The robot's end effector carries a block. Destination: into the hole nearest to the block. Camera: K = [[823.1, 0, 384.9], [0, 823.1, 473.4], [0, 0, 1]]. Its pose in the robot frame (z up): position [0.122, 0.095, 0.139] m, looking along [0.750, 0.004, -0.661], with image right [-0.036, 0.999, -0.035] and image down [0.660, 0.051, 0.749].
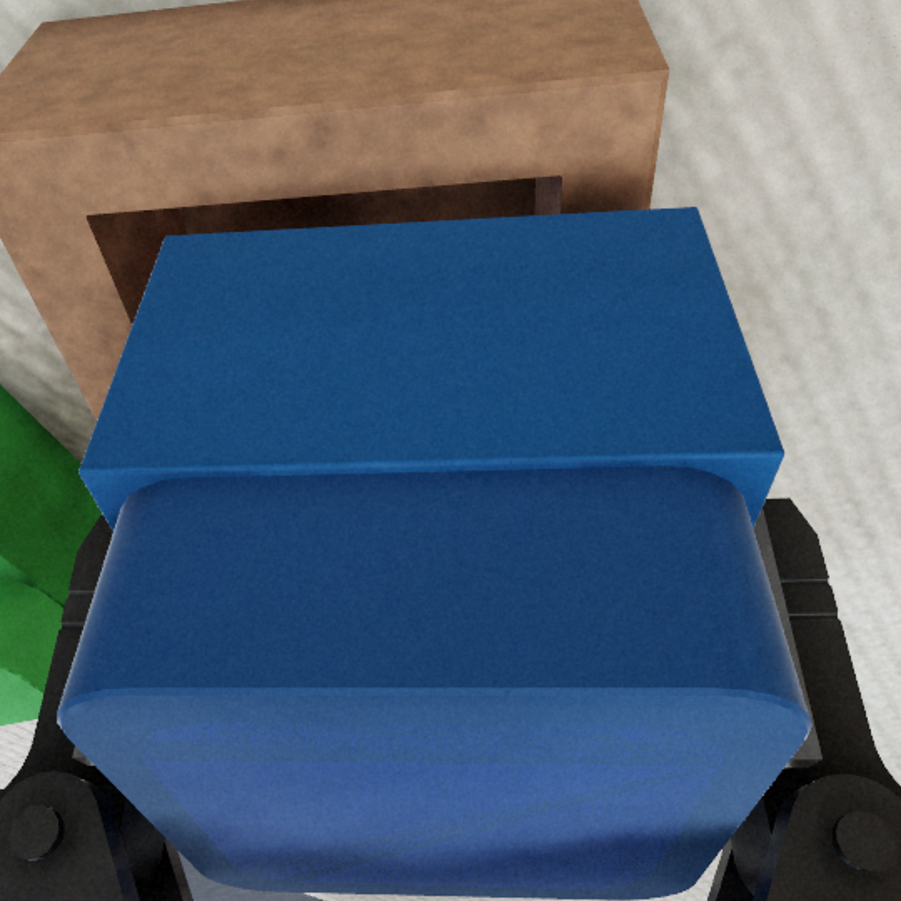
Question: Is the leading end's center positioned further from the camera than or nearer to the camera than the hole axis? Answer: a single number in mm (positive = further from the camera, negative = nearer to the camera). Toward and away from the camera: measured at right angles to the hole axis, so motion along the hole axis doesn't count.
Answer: -6.1
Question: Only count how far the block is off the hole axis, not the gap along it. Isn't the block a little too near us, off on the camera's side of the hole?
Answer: Yes
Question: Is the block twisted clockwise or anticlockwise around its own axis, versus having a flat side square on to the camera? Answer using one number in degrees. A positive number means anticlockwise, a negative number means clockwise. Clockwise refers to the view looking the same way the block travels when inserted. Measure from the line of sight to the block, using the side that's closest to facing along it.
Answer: 3
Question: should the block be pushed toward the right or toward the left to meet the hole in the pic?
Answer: toward the left
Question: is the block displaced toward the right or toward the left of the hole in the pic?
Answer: toward the right
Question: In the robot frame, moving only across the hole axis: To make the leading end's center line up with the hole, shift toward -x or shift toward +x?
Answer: +x
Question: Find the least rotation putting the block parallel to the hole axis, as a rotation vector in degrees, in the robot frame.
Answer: [0, -2, 0]
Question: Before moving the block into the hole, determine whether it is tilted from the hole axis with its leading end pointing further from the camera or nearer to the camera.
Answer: nearer
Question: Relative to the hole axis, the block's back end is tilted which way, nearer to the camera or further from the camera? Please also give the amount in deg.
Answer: 2° further
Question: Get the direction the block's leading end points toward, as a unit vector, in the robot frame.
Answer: [-0.03, 0.01, -1.00]
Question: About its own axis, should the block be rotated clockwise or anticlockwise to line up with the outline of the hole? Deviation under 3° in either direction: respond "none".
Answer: none
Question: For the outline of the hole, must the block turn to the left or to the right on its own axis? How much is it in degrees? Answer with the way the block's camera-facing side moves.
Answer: 1° left
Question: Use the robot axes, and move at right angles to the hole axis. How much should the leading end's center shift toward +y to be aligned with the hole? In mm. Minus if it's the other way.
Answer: -13.1
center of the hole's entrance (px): (350, 377)
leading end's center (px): (434, 409)
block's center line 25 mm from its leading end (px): (433, 550)
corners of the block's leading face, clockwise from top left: (163, 236), (699, 206), (625, 530), (267, 537)
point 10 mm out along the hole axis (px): (346, 420)
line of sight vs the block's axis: 46°
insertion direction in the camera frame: [0.04, -0.75, 0.66]
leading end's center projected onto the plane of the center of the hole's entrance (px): (434, 351)
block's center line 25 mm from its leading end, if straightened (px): (435, 547)
